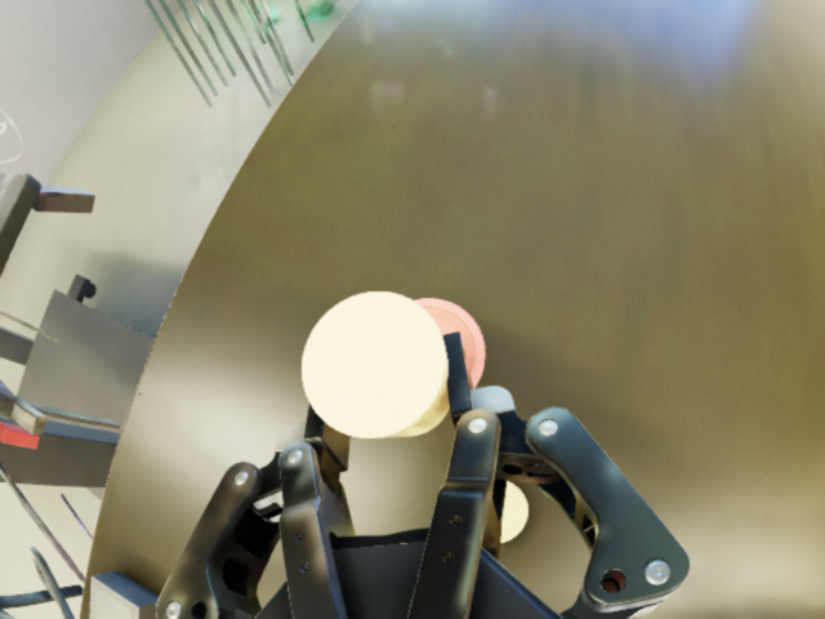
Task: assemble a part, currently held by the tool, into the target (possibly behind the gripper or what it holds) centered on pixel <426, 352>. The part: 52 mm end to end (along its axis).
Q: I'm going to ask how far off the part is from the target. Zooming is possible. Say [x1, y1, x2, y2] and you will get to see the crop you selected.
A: [280, 220, 610, 550]
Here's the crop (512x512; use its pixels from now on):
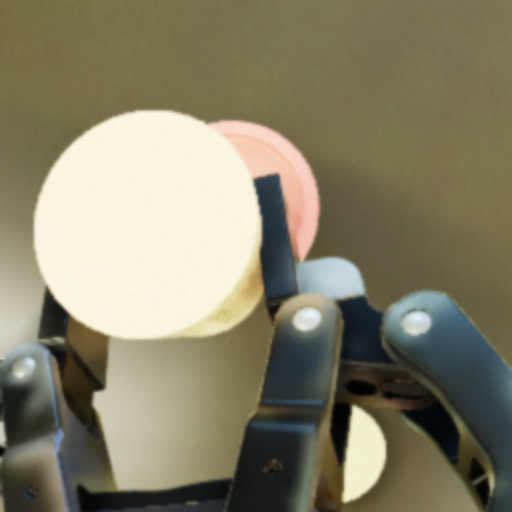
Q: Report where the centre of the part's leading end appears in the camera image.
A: x=199, y=266
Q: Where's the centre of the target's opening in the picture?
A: x=227, y=205
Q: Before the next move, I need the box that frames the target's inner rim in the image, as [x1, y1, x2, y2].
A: [153, 133, 304, 281]
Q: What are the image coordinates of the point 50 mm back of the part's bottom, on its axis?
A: x=143, y=222
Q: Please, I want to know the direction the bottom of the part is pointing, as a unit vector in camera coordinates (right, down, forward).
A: [0.21, 0.35, 0.91]
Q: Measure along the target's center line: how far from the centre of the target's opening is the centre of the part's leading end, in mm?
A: Hard to tell from nearly end-on: roughly 11 to 32 mm. A side view would help.
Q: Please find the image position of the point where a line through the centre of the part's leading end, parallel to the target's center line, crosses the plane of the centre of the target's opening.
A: x=207, y=274
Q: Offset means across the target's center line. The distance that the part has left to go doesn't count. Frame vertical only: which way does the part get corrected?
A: Toward the top
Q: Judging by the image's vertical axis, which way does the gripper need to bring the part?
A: Up
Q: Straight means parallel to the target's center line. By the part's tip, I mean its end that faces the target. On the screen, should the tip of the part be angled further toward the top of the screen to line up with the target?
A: Yes
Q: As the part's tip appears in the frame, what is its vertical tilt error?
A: Tip tilted down
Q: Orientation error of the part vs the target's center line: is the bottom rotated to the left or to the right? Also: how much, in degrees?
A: Right, 5 deg
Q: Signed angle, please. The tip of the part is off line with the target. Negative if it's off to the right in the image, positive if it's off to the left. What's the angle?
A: -5°
